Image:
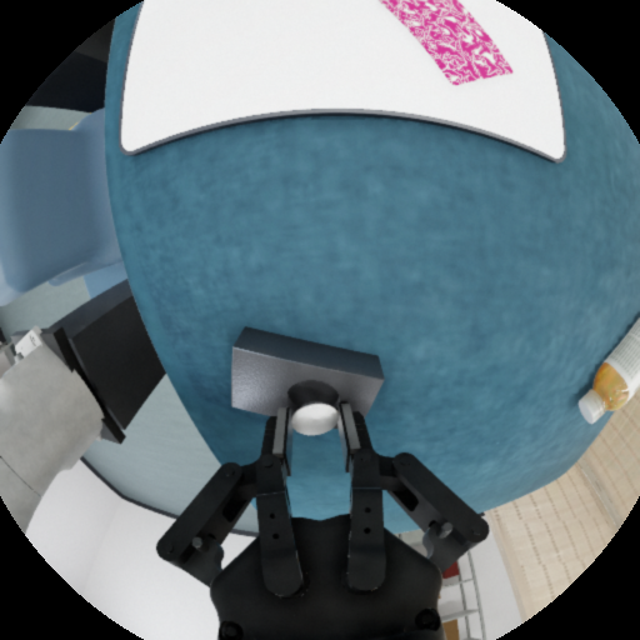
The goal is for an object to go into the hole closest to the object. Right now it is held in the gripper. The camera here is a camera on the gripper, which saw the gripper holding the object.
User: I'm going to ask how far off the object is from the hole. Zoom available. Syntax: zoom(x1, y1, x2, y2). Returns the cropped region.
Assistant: zoom(260, 330, 390, 460)
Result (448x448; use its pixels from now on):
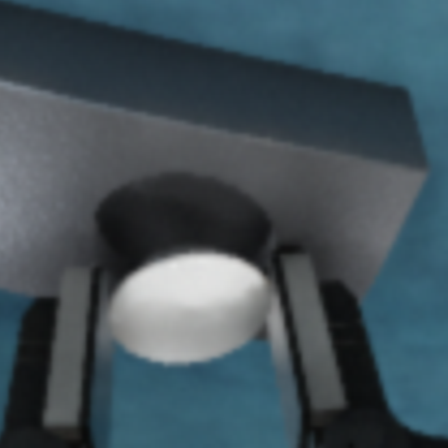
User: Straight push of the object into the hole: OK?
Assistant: Not yet. Swing the object's tail end 11.0° to the left, pivoting on its leading end. Move the object 5.1 mm toward the viewer. Then slide it straight in.
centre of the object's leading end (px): x=185, y=281
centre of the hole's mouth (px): x=181, y=242
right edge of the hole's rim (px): x=273, y=249
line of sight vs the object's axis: 48.7°
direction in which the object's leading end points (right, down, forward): [-0.15, -0.45, 0.88]
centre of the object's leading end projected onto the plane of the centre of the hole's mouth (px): x=186, y=262
